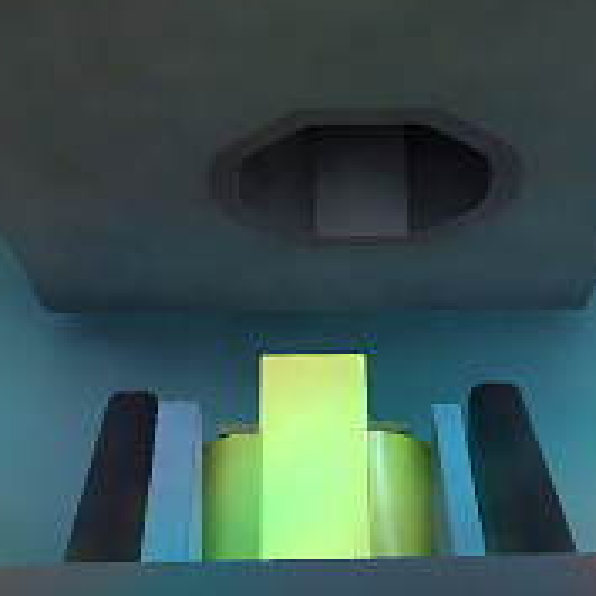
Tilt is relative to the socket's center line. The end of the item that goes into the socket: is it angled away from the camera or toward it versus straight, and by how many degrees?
Away from the camera, 10°

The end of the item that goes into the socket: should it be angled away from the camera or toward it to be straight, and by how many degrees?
Toward the camera, 10°

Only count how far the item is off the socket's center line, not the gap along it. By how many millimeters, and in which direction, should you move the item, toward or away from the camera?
6.3 mm away from the camera

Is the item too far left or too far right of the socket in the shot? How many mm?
Left, 4.3 mm
